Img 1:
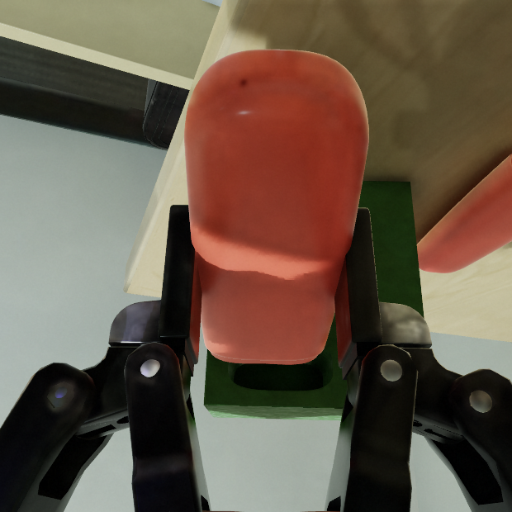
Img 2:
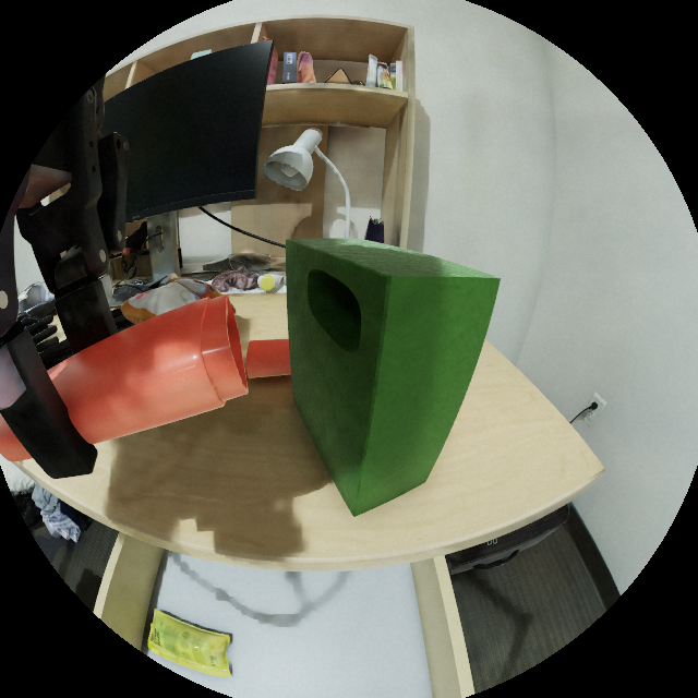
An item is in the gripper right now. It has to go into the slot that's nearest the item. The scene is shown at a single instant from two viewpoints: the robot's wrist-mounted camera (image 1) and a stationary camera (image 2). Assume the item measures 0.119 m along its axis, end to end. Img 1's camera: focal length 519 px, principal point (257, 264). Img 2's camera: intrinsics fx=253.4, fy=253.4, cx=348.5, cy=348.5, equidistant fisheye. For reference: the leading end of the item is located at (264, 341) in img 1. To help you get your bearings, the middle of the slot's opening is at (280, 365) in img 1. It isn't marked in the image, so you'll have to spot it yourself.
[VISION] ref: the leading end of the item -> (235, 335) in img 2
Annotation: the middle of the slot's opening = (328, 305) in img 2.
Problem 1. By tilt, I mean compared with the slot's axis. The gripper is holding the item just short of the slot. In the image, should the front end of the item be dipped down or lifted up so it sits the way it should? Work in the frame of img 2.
down
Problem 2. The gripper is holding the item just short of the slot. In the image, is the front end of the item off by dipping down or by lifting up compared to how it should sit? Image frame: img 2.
up
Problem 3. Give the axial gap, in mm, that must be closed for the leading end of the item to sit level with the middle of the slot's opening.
30 mm
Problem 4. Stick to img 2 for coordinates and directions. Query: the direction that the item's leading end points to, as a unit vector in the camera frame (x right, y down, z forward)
[0.90, -0.30, 0.32]
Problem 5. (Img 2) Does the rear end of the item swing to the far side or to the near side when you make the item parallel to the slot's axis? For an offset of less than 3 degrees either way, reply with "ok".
Near side
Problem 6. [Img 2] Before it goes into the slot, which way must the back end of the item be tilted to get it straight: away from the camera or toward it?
The back end must be tilted 5° toward the camera.
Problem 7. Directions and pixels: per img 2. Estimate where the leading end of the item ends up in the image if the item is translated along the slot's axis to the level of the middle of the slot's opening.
(336, 319)
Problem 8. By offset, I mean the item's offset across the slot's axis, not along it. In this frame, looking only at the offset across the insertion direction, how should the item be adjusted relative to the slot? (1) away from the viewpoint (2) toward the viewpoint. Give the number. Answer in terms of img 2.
1
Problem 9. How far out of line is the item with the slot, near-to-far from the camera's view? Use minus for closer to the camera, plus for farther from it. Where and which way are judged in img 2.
-5 mm
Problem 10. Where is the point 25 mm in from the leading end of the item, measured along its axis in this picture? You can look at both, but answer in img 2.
(156, 362)
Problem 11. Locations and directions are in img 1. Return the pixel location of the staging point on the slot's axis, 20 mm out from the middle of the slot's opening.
(282, 354)
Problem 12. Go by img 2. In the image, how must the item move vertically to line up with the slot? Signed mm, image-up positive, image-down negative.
+5 mm
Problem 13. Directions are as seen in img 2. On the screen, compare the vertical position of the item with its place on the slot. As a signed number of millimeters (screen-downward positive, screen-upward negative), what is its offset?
+5 mm
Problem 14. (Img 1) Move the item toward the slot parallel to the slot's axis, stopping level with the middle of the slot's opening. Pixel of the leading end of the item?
(264, 359)
